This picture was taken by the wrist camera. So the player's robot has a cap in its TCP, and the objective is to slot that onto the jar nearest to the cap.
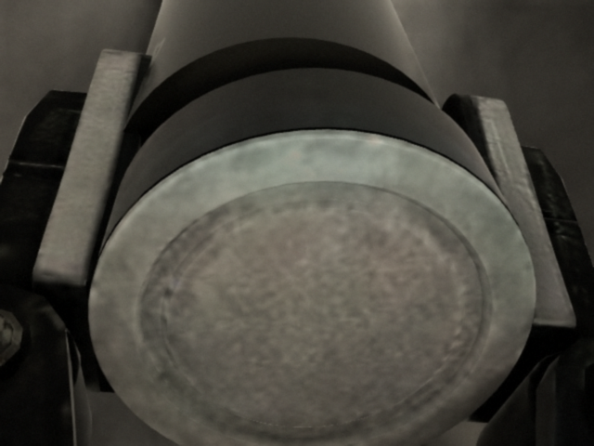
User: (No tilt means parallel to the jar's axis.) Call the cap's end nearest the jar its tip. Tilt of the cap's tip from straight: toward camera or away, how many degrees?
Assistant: Away, 1.7°
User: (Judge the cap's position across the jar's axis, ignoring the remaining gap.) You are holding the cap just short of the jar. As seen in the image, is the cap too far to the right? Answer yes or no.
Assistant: Yes
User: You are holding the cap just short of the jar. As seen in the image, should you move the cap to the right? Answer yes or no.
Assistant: No
